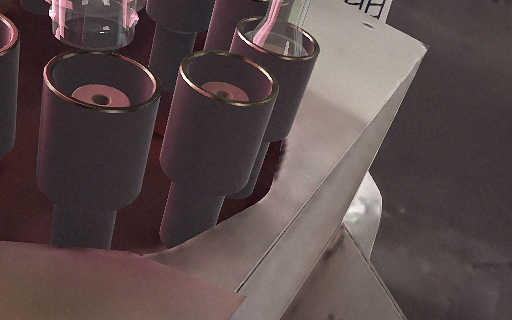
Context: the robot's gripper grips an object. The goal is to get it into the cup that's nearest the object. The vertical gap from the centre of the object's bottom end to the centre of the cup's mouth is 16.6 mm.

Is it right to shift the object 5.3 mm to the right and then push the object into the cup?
No. Tilt the object's back end 5° to the right, pivoting on its lower end. Then make that move, and push it straight in.
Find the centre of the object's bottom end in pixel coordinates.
[94, 31]
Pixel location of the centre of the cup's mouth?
[104, 77]
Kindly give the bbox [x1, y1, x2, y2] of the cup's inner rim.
[51, 51, 154, 105]
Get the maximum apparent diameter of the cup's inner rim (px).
104
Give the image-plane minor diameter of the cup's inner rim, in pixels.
52
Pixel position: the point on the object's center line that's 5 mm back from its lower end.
[94, 17]
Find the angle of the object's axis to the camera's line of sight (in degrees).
64
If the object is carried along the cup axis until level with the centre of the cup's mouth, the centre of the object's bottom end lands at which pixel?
[88, 76]
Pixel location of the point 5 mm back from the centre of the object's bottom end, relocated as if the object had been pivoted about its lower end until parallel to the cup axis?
[95, 17]
